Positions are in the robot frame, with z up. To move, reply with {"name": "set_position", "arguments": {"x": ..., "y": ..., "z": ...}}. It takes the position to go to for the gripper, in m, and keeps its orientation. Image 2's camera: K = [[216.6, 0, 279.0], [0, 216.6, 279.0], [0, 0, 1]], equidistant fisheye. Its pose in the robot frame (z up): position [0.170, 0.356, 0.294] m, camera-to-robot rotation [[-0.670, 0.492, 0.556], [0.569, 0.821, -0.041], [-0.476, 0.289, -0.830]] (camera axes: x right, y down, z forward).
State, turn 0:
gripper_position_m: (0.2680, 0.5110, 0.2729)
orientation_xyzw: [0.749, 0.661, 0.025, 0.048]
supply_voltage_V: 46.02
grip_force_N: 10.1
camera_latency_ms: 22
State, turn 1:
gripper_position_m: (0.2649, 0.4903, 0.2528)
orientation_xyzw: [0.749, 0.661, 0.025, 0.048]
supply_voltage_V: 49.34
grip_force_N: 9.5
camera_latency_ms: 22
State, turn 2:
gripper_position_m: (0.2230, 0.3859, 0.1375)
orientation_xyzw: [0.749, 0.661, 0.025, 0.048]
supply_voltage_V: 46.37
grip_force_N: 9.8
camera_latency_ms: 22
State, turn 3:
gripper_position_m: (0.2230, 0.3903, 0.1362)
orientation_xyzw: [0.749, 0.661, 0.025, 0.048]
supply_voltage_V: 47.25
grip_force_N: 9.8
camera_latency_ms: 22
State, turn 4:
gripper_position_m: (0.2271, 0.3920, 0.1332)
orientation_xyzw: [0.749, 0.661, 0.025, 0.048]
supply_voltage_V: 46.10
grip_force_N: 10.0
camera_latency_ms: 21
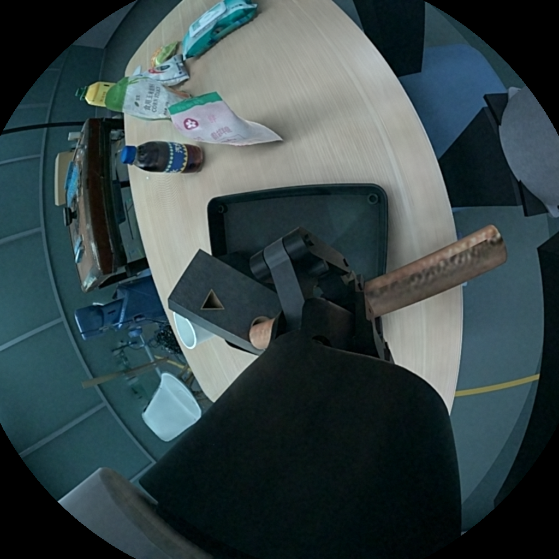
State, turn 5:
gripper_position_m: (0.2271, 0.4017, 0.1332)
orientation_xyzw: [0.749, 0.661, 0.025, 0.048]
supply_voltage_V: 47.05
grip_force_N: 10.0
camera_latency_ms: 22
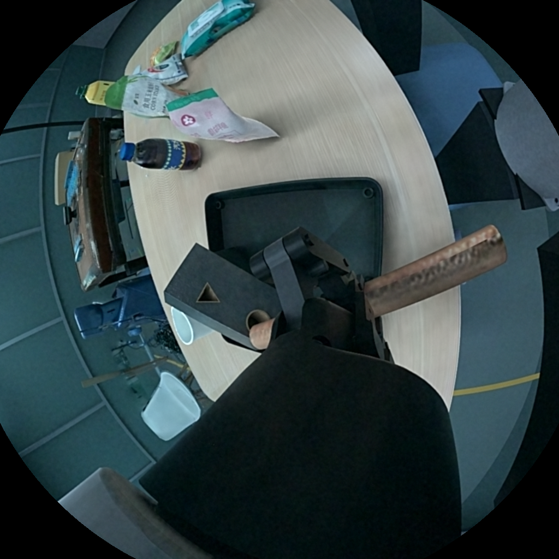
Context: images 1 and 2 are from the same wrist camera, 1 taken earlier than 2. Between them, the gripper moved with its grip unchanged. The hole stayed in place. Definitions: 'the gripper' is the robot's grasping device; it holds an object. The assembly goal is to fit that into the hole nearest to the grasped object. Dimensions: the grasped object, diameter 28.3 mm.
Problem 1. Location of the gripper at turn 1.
(0.2649, 0.4903, 0.2528)

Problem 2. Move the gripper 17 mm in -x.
{"name": "set_position", "arguments": {"x": 0.2101, "y": 0.4017, "z": 0.1332}}

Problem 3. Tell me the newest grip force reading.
10.0 N
